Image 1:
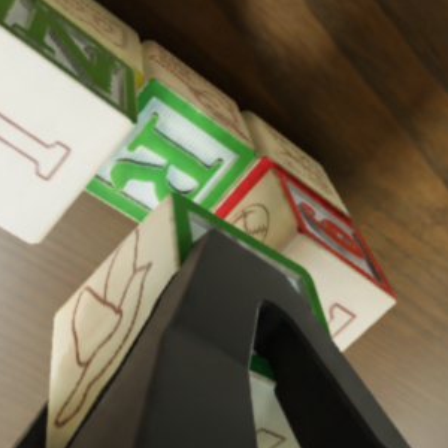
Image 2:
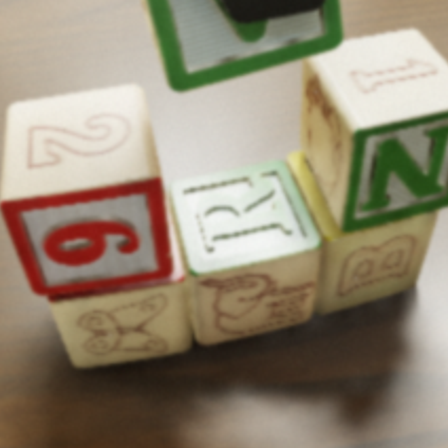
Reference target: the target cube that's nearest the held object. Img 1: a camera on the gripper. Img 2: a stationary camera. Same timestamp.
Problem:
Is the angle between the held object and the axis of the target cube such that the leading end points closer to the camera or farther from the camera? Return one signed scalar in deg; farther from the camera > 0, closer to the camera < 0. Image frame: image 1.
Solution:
-10

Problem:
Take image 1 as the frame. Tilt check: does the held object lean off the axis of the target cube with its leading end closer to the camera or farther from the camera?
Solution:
Closer

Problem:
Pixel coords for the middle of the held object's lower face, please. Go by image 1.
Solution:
[184, 288]

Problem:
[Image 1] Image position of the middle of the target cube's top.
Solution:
[166, 168]

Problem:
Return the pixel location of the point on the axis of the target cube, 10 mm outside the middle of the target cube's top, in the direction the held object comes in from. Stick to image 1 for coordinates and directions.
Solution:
[169, 189]

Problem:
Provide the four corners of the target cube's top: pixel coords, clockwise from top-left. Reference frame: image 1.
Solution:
[151, 73], [262, 153], [179, 249], [69, 183]

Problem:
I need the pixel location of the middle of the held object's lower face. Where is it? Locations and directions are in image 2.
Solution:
[238, 36]

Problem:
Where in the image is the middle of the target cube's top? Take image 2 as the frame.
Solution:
[241, 211]

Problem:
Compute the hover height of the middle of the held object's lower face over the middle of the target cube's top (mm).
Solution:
46.7

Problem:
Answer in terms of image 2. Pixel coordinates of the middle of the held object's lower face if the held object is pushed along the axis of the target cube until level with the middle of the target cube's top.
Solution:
[242, 212]

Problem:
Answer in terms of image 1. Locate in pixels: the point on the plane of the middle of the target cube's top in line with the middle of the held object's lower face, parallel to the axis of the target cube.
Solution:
[166, 166]

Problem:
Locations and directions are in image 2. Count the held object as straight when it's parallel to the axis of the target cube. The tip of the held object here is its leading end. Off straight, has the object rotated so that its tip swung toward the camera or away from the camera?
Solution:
Toward the camera

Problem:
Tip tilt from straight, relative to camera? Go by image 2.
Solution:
6° toward the camera.

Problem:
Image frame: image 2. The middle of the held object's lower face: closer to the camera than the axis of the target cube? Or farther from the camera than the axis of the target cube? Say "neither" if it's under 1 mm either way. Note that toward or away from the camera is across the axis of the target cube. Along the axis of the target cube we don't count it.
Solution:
neither

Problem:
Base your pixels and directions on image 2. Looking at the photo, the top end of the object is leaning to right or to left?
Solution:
left

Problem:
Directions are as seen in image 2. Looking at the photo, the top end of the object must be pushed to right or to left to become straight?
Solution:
right
